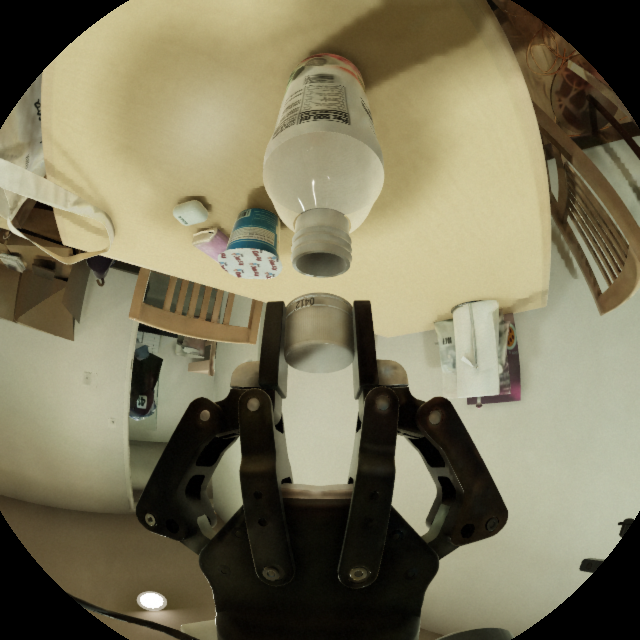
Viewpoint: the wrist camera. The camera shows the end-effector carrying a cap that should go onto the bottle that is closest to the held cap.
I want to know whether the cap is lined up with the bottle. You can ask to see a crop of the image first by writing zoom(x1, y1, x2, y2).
zoom(260, 220, 440, 400)
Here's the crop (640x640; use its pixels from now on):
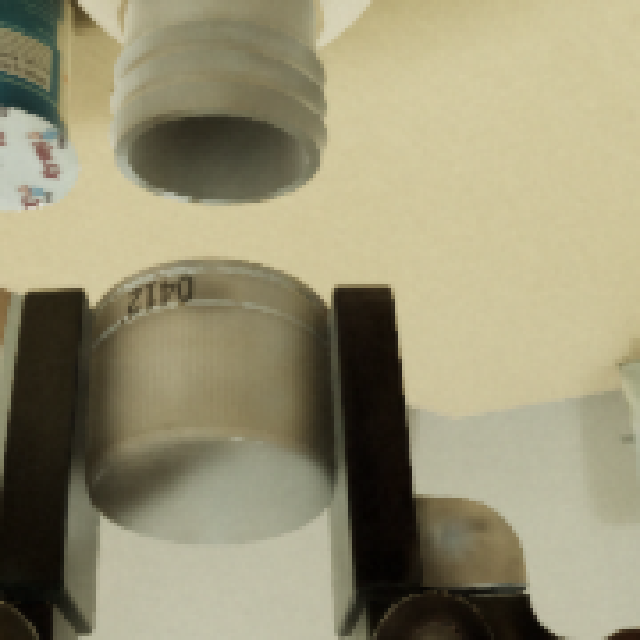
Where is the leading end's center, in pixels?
(211, 337)
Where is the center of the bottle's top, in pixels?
(217, 161)
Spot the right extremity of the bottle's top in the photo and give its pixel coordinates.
(322, 164)
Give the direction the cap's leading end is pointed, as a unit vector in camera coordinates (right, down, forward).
[0.00, -0.82, 0.57]
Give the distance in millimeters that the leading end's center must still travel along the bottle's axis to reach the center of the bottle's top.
17.5 mm
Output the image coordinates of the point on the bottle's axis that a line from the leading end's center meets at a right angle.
(214, 297)
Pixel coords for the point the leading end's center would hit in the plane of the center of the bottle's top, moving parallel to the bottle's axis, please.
(214, 214)
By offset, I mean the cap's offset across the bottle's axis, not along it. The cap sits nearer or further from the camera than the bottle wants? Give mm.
Further, 15.6 mm.
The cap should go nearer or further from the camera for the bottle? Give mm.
Nearer, 15.6 mm.
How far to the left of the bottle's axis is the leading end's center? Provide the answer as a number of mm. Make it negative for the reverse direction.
0.2
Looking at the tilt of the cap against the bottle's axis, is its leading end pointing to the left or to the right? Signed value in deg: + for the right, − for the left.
-1
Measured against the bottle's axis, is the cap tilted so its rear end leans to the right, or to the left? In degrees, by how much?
right, 1°
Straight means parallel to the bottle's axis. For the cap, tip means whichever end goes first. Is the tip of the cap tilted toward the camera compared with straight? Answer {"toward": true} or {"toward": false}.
{"toward": false}
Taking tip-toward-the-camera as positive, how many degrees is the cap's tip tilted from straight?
-19 degrees
